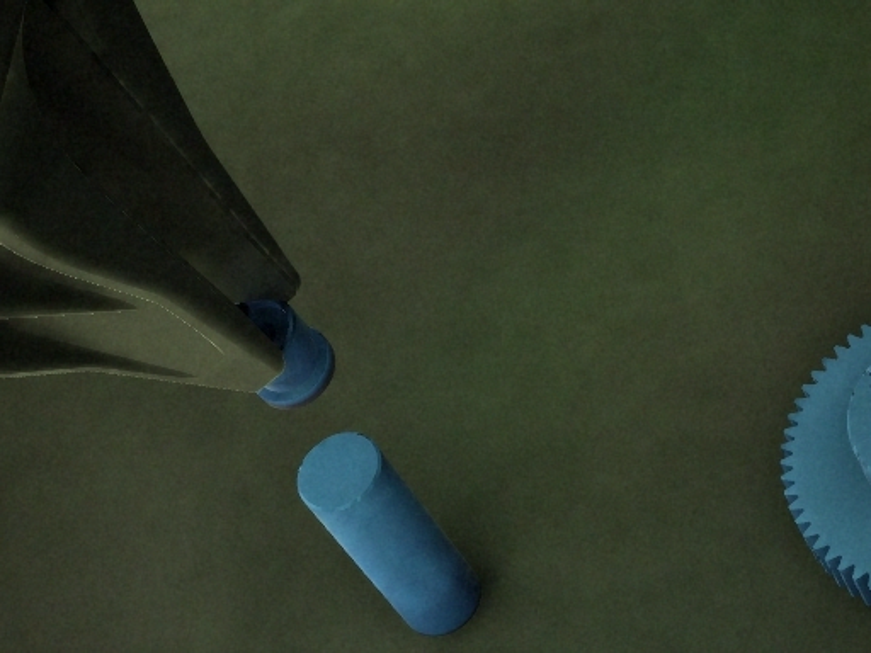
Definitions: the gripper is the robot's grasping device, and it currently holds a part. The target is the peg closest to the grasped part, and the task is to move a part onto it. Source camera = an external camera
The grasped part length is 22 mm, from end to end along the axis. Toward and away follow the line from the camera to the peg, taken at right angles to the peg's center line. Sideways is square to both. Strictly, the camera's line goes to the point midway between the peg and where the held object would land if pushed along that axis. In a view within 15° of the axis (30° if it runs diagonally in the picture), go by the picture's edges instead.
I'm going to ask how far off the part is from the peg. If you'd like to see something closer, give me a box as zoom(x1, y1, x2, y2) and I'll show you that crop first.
zoom(160, 240, 480, 560)
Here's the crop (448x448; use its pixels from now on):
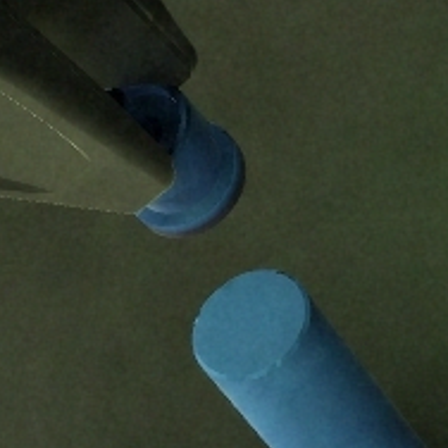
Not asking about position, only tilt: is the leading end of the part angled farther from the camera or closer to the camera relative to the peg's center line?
Farther
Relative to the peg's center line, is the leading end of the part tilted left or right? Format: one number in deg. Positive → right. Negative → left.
+4
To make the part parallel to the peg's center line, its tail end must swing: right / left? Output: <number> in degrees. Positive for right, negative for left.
+4
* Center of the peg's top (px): (249, 323)
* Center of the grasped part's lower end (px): (191, 184)
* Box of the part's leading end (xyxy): [136, 128, 247, 239]
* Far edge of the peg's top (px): (218, 284)
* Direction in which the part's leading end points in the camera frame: [0.37, 0.43, 0.82]
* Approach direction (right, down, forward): [0.37, 0.54, 0.75]
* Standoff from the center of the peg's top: 28 mm
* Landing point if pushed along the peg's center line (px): (286, 303)
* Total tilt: 7°
